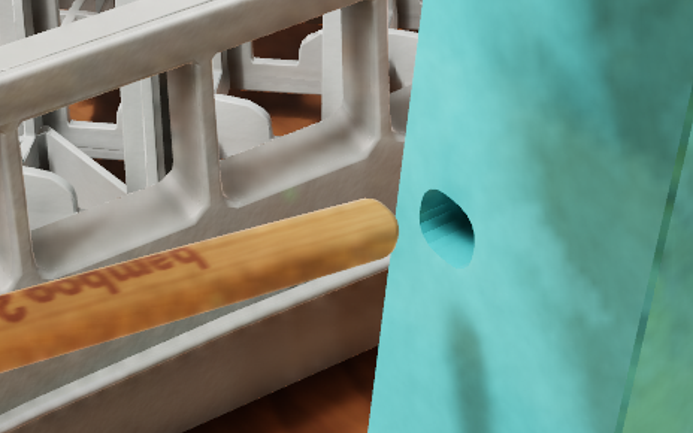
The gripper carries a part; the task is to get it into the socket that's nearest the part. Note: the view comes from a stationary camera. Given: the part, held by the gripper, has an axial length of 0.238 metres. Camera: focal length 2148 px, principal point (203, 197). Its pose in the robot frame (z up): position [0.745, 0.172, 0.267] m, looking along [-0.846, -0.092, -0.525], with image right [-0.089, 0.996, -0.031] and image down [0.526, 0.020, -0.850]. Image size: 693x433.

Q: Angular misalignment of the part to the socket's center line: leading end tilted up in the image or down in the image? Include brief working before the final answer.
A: Leading end at (382, 225)
30 mm back along its center line: (187, 280)
If it were straight, that would be at (182, 313)
The difference has a component of 27.6 px up in the image
At about 8.75 px/mm, that's 27.6 / 8.75 = 3.2 mm
Its tail end leans asin(3.2 / 30) = 6° that way, so its leading end points down in the image
Answer: down

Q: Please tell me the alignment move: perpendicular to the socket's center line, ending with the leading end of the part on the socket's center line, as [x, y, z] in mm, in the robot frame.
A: [-0.2, -0.1, -4.8]

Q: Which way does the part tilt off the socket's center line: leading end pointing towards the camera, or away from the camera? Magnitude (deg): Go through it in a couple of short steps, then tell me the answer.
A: Leading end at (382, 225)
30 mm back along its center line: (187, 280)
If it were straight, that would be at (182, 313)
The difference has a component of 15.1 px towards the camera
At about 4.06 px/mm, that's 15.1 / 4.06 = 3.7 mm
Its tail end leans asin(3.7 / 30) = 7° that way, so its leading end points away from the camera
Answer: 7° away

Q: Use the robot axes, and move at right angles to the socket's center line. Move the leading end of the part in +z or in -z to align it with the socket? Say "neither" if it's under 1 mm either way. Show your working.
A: Move down in the image ≈ 3.5 mm, along [0.49, 0.43, -0.76]
Move away from the camera ≈ 3.3 mm, along [-0.57, -0.50, -0.65]
z: 3.5 × -0.76 + 3.3 × -0.65 = -4.8 mm
Answer: -z

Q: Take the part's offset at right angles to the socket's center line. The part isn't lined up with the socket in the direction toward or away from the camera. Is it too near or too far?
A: Too near

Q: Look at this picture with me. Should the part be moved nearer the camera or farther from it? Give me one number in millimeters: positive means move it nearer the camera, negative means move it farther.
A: -3.3 mm
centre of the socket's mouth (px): (446, 229)
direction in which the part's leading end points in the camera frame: [0.79, -0.20, 0.58]
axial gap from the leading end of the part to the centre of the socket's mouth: 10.7 mm
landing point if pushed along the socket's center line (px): (448, 197)
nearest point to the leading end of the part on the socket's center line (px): (381, 258)
